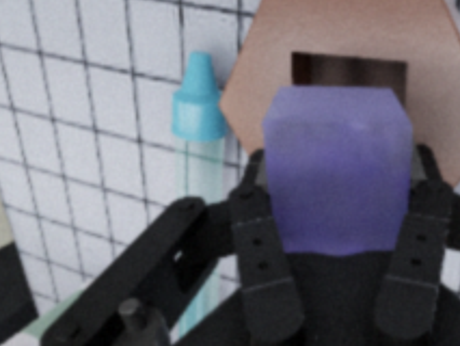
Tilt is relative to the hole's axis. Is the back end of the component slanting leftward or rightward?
It slants rightward.

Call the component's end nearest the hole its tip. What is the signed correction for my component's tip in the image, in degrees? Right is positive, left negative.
17°

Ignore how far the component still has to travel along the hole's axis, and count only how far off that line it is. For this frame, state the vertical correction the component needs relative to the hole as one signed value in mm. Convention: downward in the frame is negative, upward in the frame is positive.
+7.9 mm
